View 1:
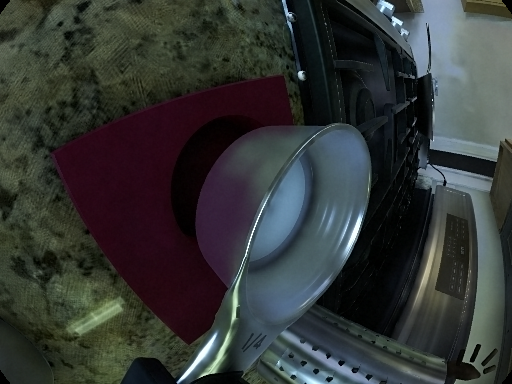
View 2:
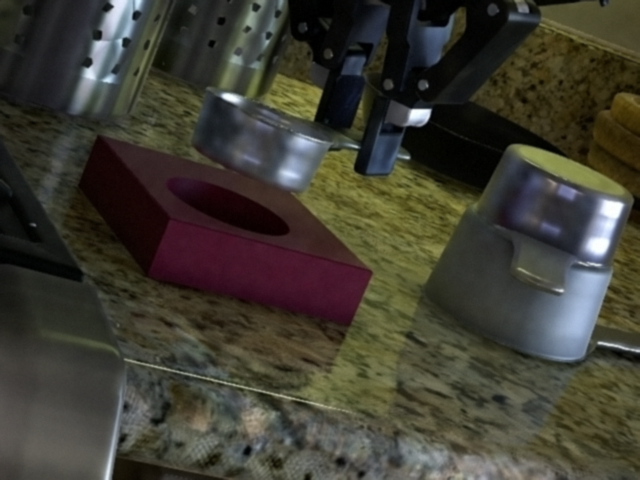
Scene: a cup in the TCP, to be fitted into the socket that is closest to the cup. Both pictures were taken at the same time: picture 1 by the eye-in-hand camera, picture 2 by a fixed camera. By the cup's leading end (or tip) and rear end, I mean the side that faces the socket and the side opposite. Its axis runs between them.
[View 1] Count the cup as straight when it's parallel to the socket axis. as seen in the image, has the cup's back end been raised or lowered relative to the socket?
it's been lowered.
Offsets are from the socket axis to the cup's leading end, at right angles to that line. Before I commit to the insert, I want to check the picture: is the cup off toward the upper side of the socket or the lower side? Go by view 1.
It's off toward the lower side in the picture.
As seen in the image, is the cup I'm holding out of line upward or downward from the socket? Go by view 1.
downward
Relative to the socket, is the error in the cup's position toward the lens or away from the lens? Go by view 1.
Toward the lens
